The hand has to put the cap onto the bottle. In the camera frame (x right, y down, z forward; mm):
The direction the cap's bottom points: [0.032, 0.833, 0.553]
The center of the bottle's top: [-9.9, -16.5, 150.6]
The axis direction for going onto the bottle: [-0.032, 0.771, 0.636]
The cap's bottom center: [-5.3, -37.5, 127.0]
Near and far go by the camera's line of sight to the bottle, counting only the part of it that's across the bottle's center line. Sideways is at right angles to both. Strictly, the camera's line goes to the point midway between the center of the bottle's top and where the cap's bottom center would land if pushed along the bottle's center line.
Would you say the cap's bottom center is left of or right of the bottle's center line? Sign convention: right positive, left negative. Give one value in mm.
+3.4
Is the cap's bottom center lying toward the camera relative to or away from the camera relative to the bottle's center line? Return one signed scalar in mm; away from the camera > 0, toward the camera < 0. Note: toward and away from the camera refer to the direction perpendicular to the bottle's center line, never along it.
-4.9
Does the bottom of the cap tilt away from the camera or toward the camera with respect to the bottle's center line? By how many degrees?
Toward, 6.1°
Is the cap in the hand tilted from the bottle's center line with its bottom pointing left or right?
Right
